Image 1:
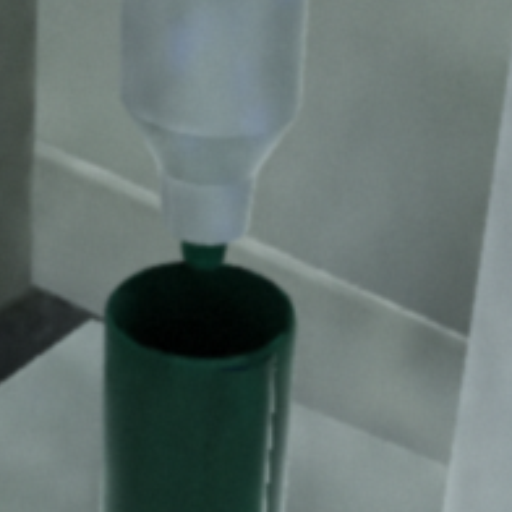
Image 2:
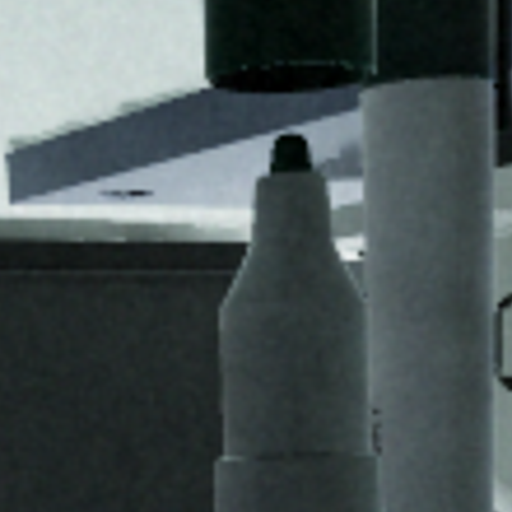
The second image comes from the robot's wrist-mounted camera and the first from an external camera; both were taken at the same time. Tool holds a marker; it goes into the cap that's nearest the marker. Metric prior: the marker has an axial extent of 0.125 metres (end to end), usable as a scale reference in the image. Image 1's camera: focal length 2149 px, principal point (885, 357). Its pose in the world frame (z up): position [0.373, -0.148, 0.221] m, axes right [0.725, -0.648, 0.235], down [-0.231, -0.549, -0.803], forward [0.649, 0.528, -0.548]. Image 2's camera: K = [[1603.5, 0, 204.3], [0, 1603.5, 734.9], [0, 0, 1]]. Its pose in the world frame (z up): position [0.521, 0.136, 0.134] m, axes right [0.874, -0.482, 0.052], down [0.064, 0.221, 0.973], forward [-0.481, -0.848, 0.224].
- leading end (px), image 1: (202, 267)
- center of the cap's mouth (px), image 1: (202, 310)
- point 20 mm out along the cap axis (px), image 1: (217, 111)
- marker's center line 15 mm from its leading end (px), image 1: (211, 108)
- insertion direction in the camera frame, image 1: [-0.23, 0.80, 0.55]
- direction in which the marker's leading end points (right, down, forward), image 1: [-0.20, 0.84, 0.50]
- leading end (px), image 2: (289, 133)
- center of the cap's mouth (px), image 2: (290, 77)
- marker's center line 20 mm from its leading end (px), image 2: (295, 350)
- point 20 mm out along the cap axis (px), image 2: (299, 298)
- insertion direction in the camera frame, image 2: [-0.05, -0.97, -0.22]
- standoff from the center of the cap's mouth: 4.9 mm
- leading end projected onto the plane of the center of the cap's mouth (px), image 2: (287, 78)
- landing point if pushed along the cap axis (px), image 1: (199, 313)

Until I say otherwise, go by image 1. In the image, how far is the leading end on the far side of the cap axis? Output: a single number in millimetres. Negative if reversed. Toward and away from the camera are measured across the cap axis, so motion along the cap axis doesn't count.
-0.5

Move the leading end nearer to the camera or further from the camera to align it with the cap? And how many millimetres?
further, 0.5 mm

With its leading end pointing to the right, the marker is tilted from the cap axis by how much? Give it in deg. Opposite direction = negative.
1

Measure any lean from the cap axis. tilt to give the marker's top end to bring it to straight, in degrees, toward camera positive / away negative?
+4°
